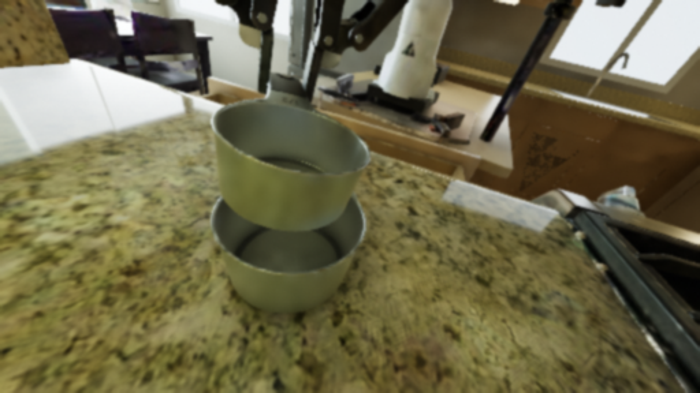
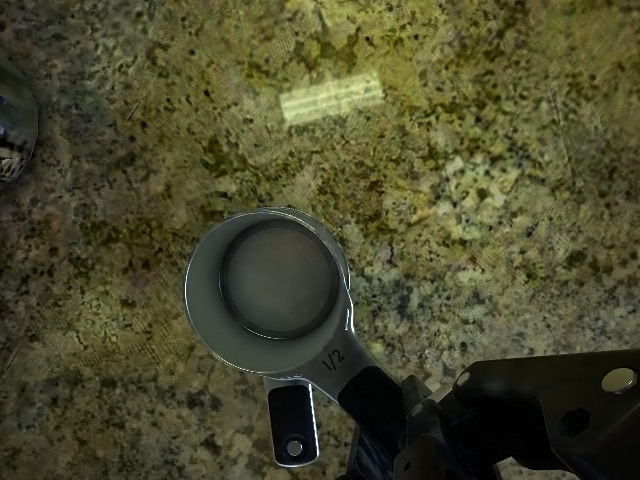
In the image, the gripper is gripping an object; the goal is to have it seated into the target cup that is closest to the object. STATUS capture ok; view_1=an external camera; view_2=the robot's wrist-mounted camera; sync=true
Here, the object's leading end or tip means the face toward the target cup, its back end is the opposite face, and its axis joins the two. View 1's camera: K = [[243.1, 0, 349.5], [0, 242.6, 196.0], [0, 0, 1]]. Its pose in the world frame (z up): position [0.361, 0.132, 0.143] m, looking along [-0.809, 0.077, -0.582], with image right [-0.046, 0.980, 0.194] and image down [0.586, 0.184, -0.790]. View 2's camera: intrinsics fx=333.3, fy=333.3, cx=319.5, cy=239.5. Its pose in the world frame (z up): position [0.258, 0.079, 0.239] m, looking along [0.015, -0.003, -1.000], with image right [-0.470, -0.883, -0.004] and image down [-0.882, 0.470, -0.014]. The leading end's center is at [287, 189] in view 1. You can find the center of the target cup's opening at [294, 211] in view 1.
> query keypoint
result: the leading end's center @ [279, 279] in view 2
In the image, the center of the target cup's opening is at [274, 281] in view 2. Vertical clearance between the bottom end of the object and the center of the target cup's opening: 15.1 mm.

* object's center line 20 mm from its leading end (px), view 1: [293, 158]
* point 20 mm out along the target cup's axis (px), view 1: [297, 183]
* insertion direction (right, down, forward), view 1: [-0.19, 0.79, 0.58]
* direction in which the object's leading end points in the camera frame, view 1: [-0.30, 0.78, 0.55]
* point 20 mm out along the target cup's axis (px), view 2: [269, 285]
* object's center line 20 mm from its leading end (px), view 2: [270, 287]
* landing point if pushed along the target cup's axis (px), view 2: [282, 277]
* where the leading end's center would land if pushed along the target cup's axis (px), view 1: [286, 210]
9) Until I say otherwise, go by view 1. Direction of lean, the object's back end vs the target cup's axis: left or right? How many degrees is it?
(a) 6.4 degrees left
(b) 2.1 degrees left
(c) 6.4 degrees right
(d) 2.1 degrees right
c
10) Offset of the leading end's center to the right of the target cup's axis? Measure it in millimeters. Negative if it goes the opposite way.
-4.8
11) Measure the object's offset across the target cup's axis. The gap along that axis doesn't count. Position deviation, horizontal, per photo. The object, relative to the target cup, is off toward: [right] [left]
Left
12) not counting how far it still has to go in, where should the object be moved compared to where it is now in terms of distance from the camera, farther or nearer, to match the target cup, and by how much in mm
nearer, 0.9 mm
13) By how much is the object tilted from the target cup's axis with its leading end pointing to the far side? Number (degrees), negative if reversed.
-0.2
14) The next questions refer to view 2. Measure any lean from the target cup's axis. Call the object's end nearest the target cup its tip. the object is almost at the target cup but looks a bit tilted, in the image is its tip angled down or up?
its tip is angled up.
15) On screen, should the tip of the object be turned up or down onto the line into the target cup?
down
